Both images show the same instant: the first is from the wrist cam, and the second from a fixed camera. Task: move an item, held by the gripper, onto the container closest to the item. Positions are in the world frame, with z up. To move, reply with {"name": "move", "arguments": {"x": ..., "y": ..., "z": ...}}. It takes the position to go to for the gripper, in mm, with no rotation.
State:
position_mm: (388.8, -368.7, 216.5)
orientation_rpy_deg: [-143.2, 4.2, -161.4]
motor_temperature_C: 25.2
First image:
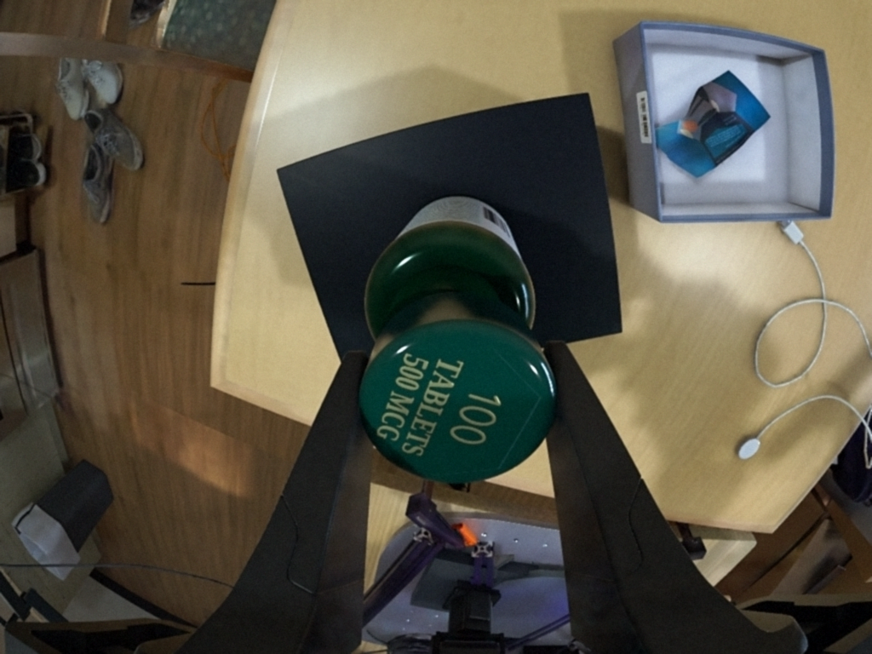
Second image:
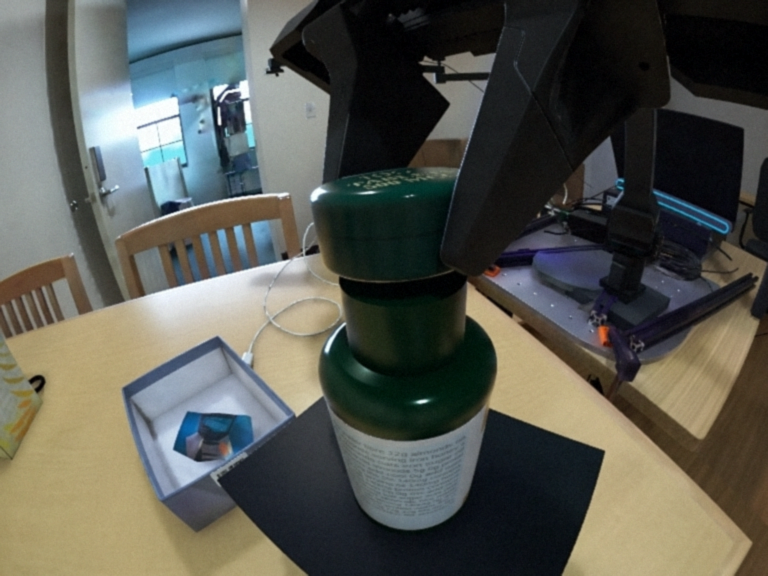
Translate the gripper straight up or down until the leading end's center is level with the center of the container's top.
{"name": "move", "arguments": {"x": 388.8, "y": -368.7, "z": 212.3}}
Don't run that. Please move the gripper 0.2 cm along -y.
{"name": "move", "arguments": {"x": 388.8, "y": -370.7, "z": 216.5}}
